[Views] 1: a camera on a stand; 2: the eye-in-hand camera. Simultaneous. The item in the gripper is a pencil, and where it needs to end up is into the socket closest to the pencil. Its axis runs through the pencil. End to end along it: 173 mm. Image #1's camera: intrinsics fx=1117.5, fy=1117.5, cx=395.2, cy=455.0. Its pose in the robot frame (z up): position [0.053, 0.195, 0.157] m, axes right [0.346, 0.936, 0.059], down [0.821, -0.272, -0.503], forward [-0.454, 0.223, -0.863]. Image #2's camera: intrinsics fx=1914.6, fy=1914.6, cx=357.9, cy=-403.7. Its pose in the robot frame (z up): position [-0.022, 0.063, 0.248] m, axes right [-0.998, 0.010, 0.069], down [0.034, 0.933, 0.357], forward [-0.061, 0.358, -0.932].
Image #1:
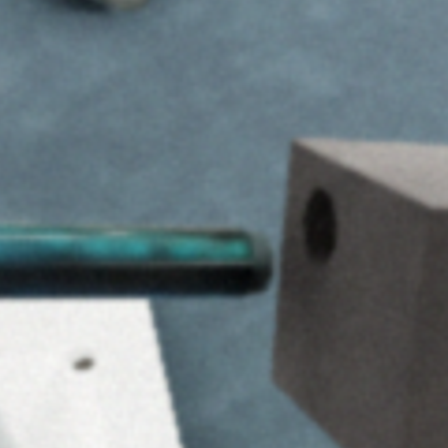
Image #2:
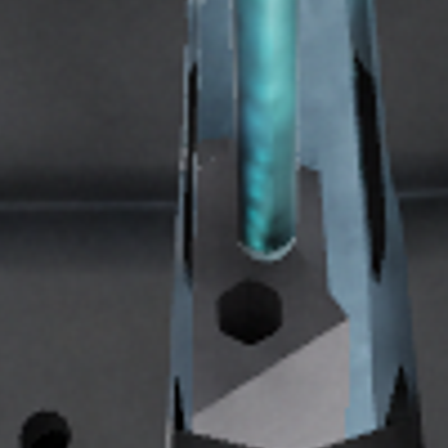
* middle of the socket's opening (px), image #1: [319, 228]
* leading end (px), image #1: [266, 262]
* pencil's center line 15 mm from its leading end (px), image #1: [125, 262]
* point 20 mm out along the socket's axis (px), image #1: [123, 227]
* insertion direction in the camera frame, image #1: [0.88, -0.09, 0.47]
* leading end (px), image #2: [266, 239]
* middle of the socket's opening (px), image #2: [249, 311]
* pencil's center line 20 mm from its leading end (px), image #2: [266, 140]
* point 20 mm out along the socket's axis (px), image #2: [248, 212]
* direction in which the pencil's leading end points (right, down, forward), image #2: [-0.03, 0.76, 0.65]
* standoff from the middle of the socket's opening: 3 mm
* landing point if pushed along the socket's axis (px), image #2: [266, 253]
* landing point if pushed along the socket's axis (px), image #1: [293, 262]
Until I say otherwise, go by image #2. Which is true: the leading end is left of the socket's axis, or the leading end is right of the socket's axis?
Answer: right
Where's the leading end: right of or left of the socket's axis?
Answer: right
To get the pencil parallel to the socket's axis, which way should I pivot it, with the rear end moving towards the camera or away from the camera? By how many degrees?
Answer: 1° away
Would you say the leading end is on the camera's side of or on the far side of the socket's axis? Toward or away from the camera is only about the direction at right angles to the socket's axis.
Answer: far side
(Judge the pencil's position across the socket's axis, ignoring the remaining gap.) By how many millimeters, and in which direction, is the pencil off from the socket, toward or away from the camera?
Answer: 7 mm away from the camera
